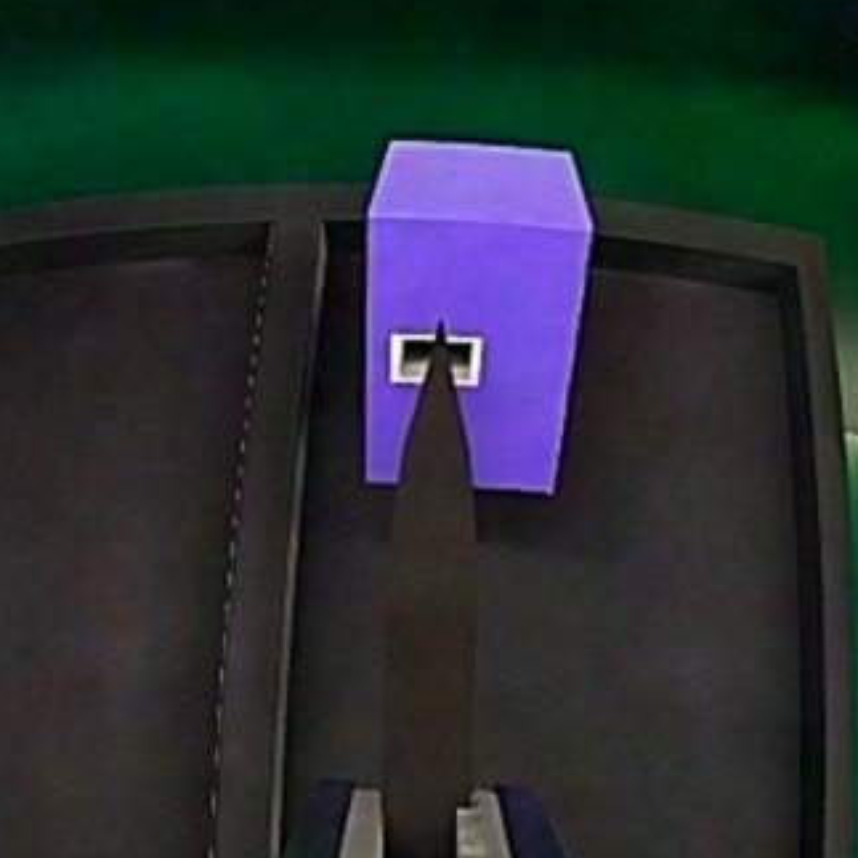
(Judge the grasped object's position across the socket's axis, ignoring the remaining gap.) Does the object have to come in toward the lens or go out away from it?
out

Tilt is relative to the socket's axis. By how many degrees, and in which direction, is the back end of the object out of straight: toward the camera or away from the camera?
5°, away from the camera

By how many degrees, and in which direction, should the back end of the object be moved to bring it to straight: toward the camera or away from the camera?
5°, toward the camera

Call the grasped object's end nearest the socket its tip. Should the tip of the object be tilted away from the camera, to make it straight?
Yes
